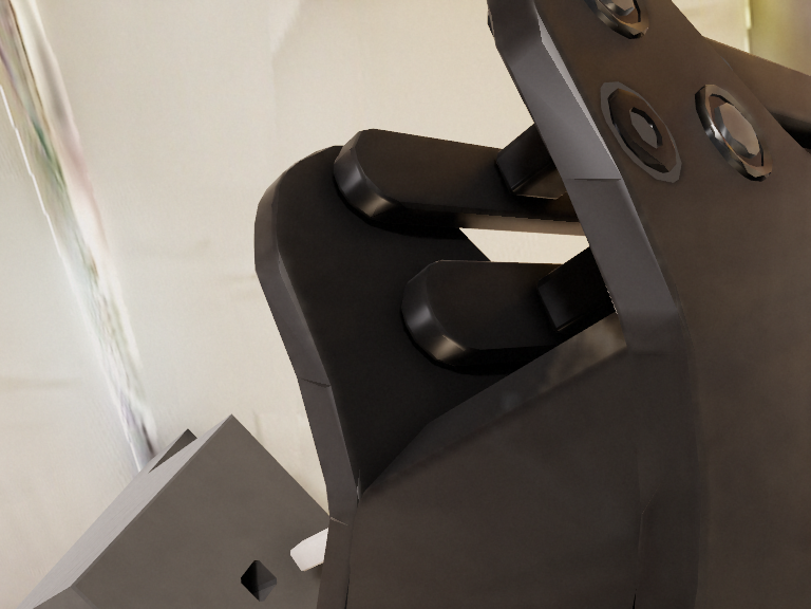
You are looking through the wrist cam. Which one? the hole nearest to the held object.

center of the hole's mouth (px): (259, 580)
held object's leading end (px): (303, 556)
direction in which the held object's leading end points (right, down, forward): [-0.56, 0.43, 0.71]
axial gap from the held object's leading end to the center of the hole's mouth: 17.6 mm
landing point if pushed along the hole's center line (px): (263, 573)

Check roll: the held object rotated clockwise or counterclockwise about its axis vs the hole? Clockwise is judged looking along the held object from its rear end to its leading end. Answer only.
clockwise

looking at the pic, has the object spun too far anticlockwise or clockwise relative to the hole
clockwise

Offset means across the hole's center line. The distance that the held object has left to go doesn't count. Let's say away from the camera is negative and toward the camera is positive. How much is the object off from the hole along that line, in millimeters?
-1.8 mm

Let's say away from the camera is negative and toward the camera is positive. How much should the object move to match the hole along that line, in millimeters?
+1.8 mm

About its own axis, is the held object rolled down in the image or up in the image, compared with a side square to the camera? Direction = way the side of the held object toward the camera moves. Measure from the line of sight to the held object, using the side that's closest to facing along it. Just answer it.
down
